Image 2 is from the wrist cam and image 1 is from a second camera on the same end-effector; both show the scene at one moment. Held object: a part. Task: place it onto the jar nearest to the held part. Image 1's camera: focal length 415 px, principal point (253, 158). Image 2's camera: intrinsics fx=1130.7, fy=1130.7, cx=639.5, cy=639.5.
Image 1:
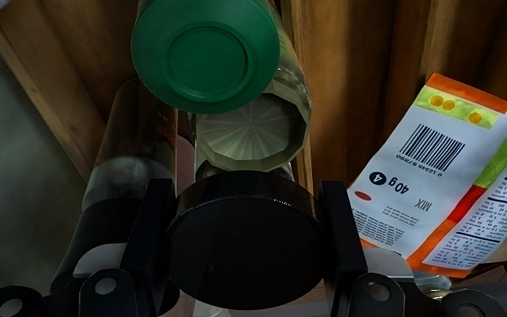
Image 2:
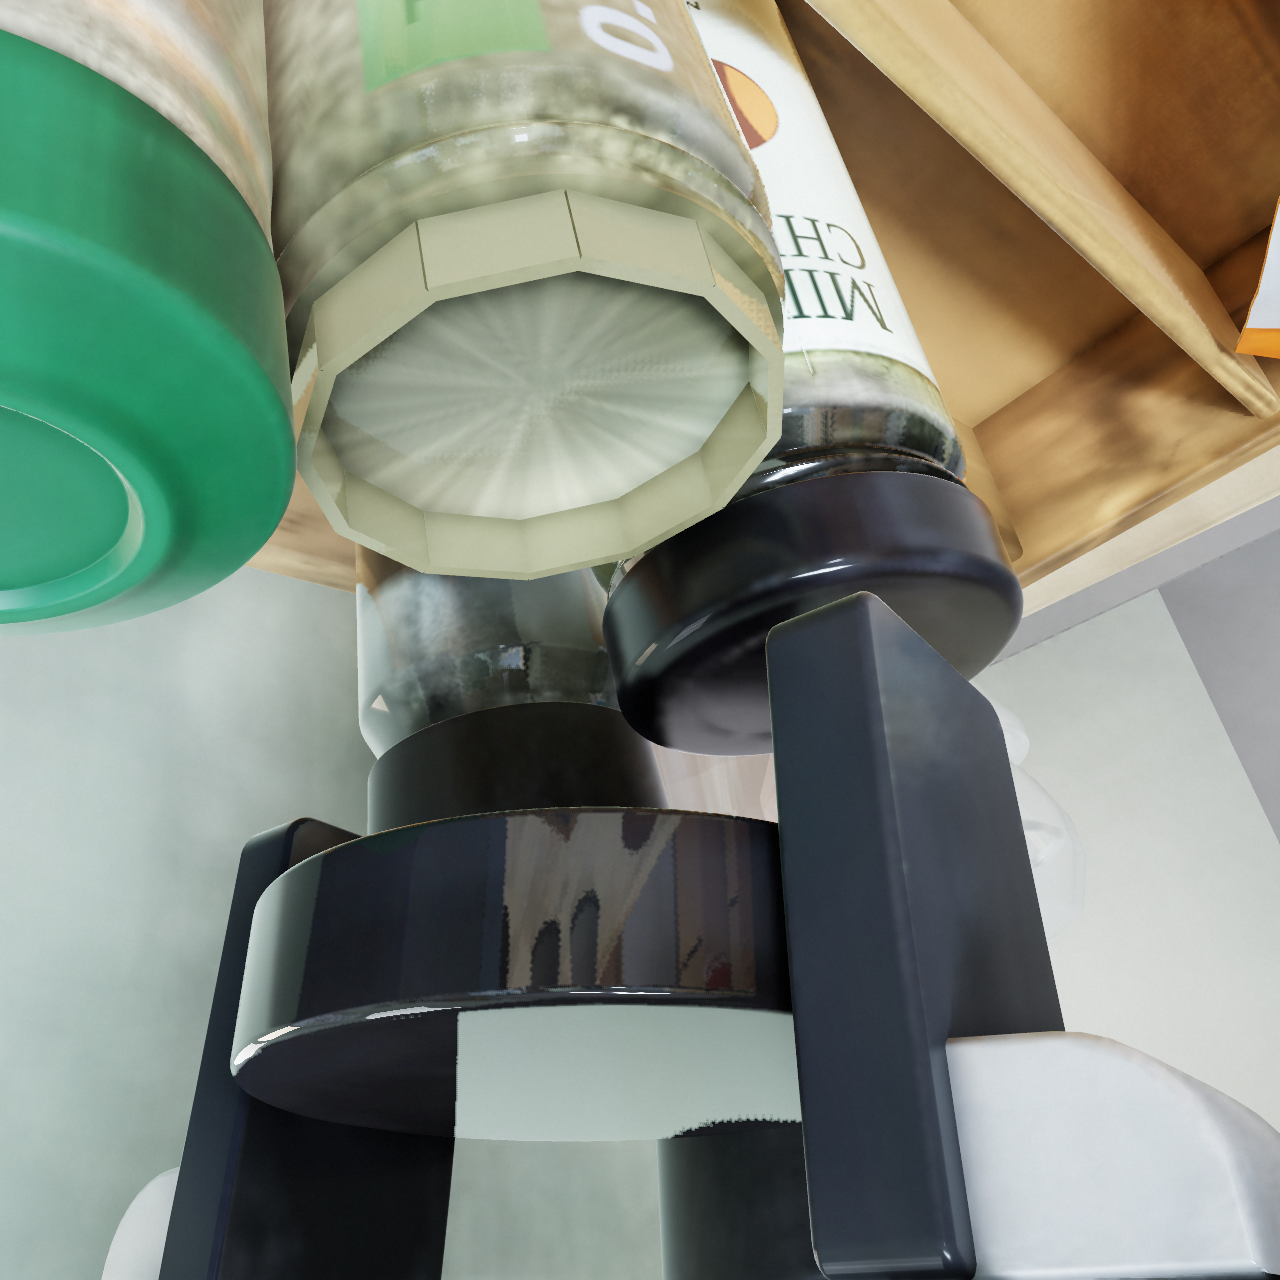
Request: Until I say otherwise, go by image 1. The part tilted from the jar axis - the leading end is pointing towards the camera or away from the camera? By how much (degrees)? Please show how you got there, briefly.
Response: If it were straight, the part would be seen about 56° from end-on
It's seen about 46° from end-on
Its back end leans 56 - 46 = 10° towards the camera, so its leading end points away from the camera
So: 10° away
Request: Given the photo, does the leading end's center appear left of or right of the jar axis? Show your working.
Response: Leading end at (246, 232), jar at (253, 135)
Gap along the axis ≈ 41.6 mm
Pushed straight on, it lands at (237, 141)
Its miss has a component of 16.5 px left
Scale that way ≈ 2.65 px/mm
Offset = 16.5 / 2.65 = 6.2 mm
So: Left
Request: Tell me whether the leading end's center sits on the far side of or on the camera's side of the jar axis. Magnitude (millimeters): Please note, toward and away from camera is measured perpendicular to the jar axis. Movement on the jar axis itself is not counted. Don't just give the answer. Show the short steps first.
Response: Image 1: leading end at (246, 232), jar at (253, 135)
Image 2: leading end at (596, 935), jar at (550, 448)
Let g be the gap along the axis, d the offset away from image 1's camera, and s the offset to the right in image 1
s ≈ -6.2 mm
In image 1 it looks 29.2 mm out along the axis: 0.68 g + 0.74 d + 0.02 s = 29.2
In image 2 it looks -3.8 mm across the axis (right is positive): 0.64 d + 0.77 s = -3.8
Solving: g = 41.5 mm, d = 1.5 mm
So: 1.5 mm to the far side
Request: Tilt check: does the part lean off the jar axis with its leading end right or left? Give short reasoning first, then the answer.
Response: Leading end at (246, 232)
10 mm back along its center line: (245, 258)
If it were straight, that would be at (249, 261)
The difference has a component of 2.9 px left
At about 3.44 px/mm, that's 2.9 / 3.44 = 0.8 mm
Its back end leans asin(0.8 / 10) = 5° that way, so its leading end points right
So: Right
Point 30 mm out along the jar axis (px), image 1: (261, 197)
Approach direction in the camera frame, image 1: [-0.09, -0.71, 0.70]
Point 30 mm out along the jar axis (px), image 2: (612, 759)
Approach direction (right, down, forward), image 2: [-0.19, -0.87, 0.46]
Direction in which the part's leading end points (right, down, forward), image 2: [-0.02, -0.85, 0.53]
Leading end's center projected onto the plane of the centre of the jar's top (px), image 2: (517, 490)
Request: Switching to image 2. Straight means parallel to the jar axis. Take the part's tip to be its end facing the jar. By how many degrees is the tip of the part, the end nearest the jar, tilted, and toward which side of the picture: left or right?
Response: 10° to the right
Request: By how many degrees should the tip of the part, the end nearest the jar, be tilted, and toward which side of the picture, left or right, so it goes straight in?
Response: 10° to the left
